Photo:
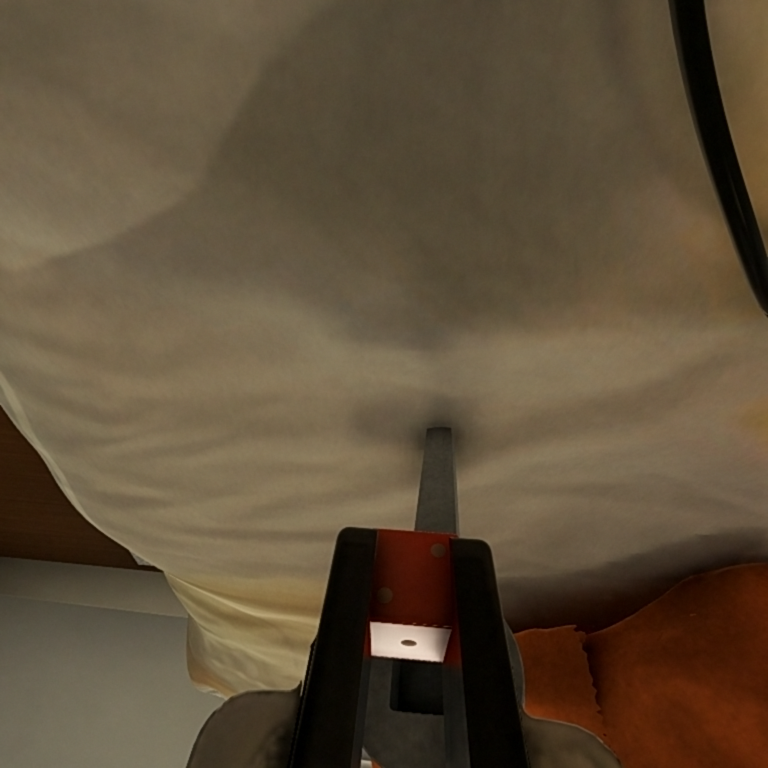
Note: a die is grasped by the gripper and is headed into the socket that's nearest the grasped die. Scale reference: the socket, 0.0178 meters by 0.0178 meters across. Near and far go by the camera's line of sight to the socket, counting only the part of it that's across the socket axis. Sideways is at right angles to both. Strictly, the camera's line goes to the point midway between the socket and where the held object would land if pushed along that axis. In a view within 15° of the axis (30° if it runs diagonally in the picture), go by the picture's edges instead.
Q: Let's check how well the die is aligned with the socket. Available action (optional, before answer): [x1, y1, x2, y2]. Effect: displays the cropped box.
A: [280, 518, 530, 768]
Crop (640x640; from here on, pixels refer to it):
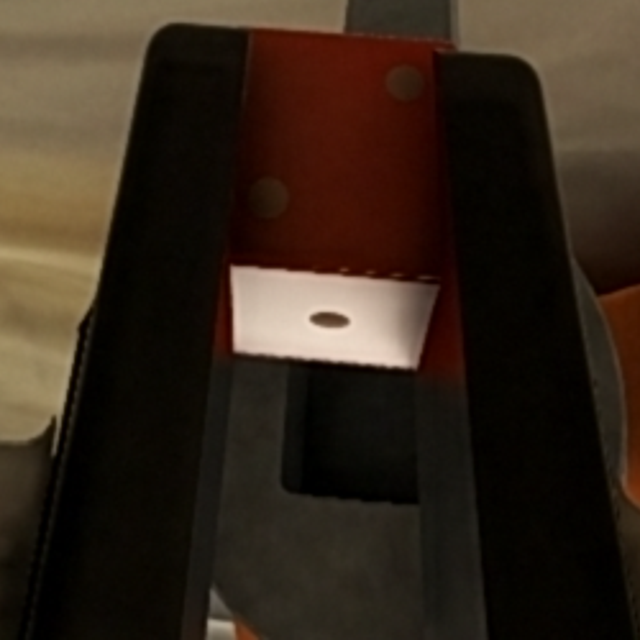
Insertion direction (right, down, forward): [0.20, 0.70, 0.68]
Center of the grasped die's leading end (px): (331, 247)
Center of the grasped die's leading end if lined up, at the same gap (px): (323, 249)

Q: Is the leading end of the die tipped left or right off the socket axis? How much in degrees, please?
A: Left, 11 degrees

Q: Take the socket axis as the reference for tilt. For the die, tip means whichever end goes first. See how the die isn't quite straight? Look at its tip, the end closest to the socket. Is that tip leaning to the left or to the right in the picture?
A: Left
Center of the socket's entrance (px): (383, 385)
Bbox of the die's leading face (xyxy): [209, 133, 445, 378]
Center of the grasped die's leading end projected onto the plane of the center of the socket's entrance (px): (390, 383)
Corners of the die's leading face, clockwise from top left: (234, 133), (440, 150), (445, 378), (209, 356)
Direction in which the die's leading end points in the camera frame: [0.01, 0.75, 0.66]

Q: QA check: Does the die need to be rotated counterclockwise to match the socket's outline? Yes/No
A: No
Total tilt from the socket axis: 11 degrees
